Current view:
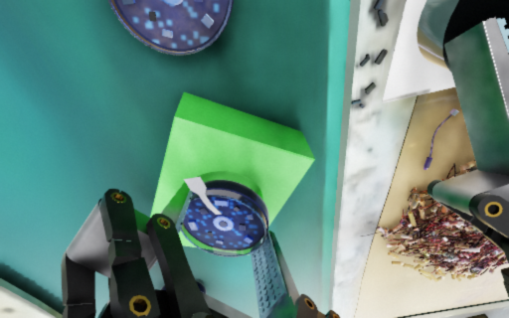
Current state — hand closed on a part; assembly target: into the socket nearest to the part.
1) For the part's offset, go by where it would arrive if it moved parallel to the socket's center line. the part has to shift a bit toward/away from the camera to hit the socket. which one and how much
away, 2 mm

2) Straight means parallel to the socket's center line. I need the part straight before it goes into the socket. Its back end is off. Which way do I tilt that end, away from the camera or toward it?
Away from the camera.

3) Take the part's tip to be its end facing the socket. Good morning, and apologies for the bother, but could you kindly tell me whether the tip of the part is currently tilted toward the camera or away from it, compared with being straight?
Away

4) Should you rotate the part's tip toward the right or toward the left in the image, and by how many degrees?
Toward the left, 12°

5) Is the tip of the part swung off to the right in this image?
Yes.

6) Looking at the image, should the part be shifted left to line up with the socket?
Yes
